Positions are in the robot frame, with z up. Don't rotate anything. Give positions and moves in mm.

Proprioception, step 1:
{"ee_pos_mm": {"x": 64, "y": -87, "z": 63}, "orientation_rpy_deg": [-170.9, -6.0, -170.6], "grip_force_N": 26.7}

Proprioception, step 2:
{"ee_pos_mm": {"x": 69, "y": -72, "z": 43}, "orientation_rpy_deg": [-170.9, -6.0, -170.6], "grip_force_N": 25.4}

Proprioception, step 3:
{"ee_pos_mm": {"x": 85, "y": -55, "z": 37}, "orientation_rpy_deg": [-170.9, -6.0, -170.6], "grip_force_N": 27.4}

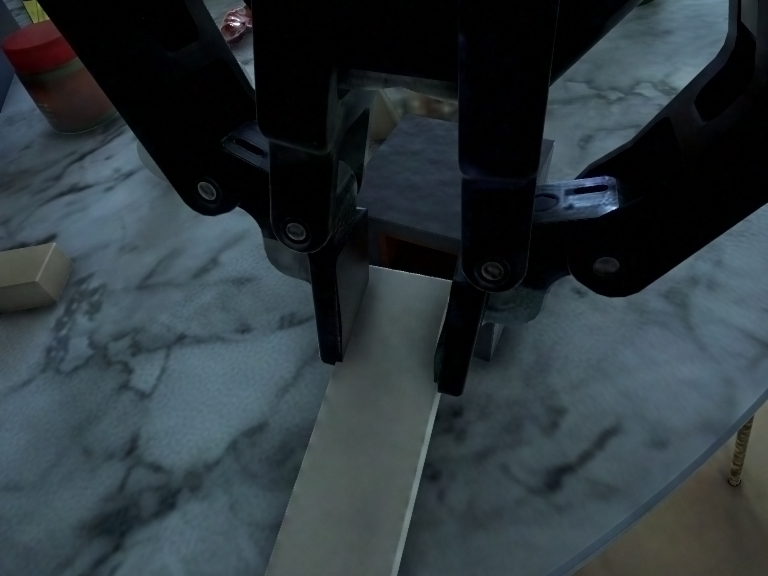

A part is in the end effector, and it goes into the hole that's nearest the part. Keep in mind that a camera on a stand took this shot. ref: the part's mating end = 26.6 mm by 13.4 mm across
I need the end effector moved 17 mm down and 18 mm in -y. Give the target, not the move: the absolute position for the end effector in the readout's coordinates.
{"x": 85, "y": -73, "z": 20}
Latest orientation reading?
[-170.9, -6.0, -170.6]
